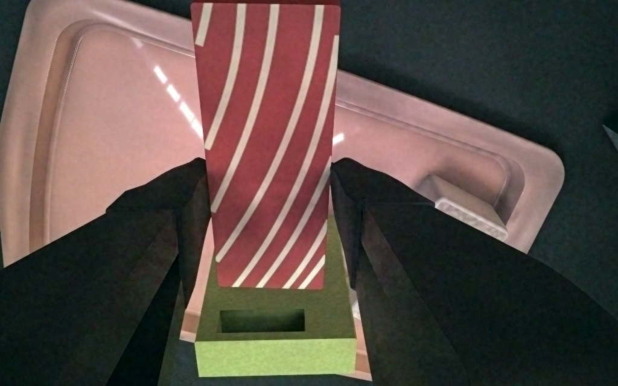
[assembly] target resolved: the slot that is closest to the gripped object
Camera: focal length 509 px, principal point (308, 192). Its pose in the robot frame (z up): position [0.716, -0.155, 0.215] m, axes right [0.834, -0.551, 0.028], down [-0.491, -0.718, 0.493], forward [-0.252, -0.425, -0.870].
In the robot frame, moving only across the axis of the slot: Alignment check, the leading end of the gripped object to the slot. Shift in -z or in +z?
-z
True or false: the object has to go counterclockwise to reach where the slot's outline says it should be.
True.
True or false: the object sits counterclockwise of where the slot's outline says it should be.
False.
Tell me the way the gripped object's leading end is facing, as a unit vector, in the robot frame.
[-0.57, -0.81, -0.11]
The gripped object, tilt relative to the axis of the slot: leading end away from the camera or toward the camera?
Away
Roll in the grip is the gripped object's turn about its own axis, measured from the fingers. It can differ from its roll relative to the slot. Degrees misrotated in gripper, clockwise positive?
+2°
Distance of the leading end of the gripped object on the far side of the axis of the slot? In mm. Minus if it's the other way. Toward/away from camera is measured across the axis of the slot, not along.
-19
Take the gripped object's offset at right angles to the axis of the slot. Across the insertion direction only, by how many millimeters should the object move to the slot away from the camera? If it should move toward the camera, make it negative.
+19 mm
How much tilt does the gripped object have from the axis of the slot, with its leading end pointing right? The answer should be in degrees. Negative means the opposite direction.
-1
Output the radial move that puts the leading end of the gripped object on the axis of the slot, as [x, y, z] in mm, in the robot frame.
[-4.0, 2.7, -18.6]
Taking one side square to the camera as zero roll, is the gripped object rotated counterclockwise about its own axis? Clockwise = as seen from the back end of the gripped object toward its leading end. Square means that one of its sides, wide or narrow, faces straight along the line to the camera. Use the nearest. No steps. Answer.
No
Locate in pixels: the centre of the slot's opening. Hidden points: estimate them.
(261, 320)
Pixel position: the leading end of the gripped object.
(271, 276)
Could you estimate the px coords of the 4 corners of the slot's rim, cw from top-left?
(219, 310), (304, 308), (305, 331), (216, 333)
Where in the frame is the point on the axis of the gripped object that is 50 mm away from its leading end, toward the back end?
(269, 107)
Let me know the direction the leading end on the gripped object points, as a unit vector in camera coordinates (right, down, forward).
[-0.03, 0.81, 0.58]
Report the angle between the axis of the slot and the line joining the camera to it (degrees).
47°
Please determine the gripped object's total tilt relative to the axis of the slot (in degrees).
6°
